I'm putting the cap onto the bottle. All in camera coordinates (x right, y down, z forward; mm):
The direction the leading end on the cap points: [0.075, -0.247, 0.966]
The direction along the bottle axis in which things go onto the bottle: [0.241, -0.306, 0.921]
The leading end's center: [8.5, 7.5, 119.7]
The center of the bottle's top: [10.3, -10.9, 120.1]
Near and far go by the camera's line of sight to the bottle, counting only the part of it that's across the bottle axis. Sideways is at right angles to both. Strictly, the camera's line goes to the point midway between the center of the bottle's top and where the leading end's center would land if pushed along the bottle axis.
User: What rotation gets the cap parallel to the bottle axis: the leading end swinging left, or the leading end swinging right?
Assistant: right
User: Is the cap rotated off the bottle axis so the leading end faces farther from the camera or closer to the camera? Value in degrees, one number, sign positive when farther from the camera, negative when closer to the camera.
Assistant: 8.0
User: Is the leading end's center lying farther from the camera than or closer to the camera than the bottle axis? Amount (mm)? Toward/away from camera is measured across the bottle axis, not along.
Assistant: 15.6 mm farther
